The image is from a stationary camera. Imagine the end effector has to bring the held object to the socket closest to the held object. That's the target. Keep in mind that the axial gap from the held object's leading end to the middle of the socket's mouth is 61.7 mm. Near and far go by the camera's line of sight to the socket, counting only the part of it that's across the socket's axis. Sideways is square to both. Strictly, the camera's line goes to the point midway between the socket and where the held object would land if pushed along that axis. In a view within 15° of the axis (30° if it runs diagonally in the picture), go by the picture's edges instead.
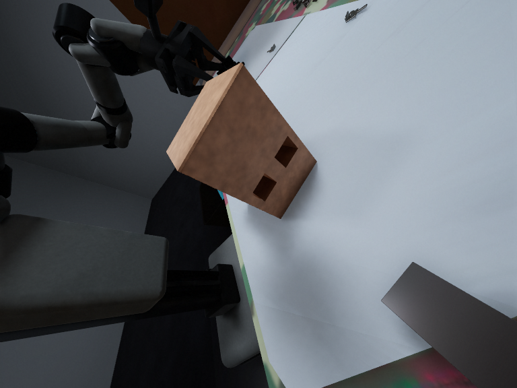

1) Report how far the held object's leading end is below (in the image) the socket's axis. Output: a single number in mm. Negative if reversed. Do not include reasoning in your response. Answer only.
3

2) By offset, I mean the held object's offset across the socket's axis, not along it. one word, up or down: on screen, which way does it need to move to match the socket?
up

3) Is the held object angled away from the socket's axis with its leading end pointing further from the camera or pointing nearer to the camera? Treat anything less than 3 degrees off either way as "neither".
further

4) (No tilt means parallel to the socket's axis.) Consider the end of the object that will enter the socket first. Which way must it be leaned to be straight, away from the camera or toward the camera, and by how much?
Toward the camera, 15.2°
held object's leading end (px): (402, 284)
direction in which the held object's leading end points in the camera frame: [-0.33, -0.32, 0.89]
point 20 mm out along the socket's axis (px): (290, 203)
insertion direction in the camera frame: [-0.55, -0.38, 0.74]
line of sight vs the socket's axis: 42.9 degrees
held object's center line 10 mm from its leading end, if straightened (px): (464, 325)
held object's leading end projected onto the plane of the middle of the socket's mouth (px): (262, 193)
